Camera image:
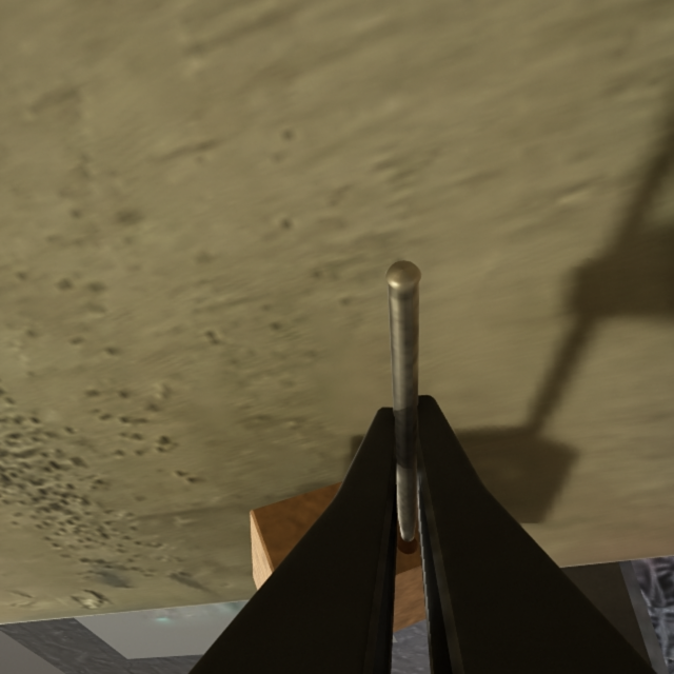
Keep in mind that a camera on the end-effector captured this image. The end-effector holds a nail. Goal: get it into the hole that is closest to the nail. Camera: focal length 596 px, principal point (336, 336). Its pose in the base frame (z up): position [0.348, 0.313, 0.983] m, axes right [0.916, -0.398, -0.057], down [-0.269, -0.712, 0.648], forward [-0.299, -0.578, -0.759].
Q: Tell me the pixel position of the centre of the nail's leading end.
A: (407, 535)
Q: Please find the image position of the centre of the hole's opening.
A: (407, 544)
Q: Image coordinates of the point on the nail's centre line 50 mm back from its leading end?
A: (405, 435)
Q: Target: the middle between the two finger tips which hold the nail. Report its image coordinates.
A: (406, 422)
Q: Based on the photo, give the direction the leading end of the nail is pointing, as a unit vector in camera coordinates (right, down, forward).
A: [0.10, 0.65, 0.75]
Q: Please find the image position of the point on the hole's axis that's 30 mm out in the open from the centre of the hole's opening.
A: (425, 476)
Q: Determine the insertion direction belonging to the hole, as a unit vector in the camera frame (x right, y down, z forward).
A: [-0.07, 0.76, 0.65]
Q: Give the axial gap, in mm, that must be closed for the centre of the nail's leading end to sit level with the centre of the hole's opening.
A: 4 mm
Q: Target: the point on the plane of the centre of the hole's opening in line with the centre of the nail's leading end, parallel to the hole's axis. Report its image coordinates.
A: (405, 543)
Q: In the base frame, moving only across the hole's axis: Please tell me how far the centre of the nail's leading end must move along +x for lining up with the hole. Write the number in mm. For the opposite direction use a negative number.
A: 0
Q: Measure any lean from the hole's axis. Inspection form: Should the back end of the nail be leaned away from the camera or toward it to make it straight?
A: The back end should be leaned 11° away from the camera.
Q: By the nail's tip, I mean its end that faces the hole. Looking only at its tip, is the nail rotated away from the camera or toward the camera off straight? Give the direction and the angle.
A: Away from the camera, 11°
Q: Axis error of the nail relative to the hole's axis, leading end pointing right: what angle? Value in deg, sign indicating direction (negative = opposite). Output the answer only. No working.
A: 6
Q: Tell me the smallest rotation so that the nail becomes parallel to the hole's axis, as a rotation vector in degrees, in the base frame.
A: [-8, 4, -9]
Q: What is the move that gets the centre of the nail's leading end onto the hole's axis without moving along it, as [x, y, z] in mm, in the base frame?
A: [0.4, -0.2, 0.1]
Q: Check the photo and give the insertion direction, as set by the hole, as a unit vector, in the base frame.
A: [-0.46, -0.89, 0.00]
